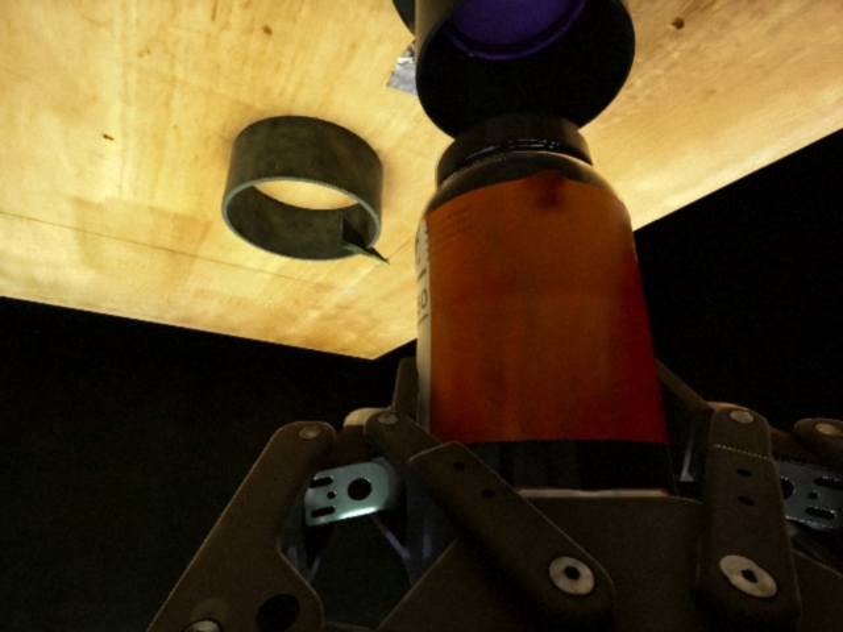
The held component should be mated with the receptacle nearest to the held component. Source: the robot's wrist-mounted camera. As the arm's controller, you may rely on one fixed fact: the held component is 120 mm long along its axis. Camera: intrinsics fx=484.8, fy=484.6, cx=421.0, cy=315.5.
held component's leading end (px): (511, 169)
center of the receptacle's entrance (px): (521, 79)
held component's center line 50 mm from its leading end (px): (522, 296)
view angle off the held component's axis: 54 deg
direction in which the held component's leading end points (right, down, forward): [-0.01, -0.94, 0.35]
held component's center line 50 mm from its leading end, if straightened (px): (521, 295)
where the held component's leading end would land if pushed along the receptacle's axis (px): (505, 94)

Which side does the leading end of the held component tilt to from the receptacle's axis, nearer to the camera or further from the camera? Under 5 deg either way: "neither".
neither

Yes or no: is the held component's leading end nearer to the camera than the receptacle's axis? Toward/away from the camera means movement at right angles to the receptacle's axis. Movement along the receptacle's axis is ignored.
no

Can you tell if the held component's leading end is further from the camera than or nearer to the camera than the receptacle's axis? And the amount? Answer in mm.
further, 5.9 mm

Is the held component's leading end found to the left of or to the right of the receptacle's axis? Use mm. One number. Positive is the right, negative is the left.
-6.2
